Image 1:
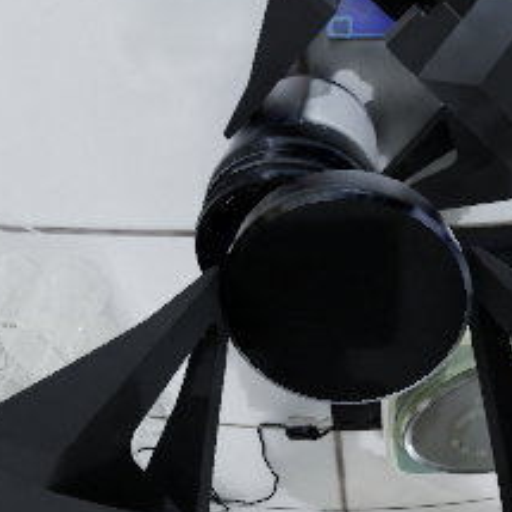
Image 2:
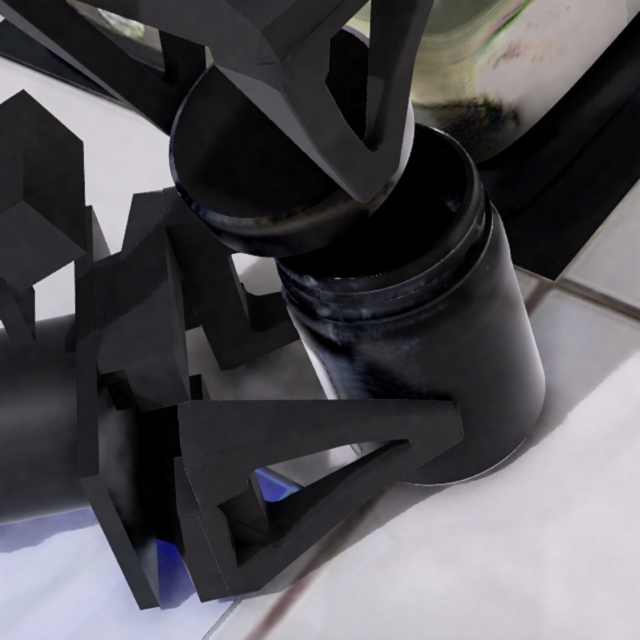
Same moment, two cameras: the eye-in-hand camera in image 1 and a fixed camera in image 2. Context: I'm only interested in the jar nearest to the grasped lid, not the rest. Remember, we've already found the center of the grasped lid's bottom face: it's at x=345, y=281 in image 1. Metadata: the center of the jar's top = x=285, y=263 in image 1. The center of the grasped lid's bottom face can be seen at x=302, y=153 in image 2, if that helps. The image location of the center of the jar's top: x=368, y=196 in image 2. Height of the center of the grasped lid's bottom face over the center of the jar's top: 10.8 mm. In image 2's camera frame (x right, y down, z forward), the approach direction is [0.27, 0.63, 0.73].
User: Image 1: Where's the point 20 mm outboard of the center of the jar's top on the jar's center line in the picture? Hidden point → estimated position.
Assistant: x=277, y=310

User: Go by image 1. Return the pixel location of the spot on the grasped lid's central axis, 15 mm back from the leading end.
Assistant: x=345, y=310

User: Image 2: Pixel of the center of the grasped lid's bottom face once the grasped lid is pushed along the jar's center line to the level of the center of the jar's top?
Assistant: x=313, y=180

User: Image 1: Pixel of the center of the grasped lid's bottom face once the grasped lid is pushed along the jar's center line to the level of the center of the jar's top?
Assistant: x=345, y=257

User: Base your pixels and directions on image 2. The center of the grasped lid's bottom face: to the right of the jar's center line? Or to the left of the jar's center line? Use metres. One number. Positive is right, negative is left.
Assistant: -0.0124

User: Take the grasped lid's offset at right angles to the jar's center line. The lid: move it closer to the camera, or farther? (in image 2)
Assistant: Closer

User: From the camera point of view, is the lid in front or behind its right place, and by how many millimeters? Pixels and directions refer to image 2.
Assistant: Behind, 13.5 mm

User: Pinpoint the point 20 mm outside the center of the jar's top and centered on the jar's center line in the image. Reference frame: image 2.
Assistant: x=349, y=143

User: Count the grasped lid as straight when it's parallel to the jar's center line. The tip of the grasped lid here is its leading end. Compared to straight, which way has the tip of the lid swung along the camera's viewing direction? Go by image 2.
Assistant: Away from the camera

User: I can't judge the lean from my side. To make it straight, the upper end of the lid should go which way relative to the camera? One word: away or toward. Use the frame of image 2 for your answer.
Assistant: away

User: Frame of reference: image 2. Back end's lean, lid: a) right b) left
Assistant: b

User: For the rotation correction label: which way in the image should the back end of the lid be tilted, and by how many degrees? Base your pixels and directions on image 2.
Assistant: Right, 10°

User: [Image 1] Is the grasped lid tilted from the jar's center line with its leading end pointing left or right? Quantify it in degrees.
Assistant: right, 1 deg

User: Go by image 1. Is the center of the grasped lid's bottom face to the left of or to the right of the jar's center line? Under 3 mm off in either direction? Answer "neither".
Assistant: right
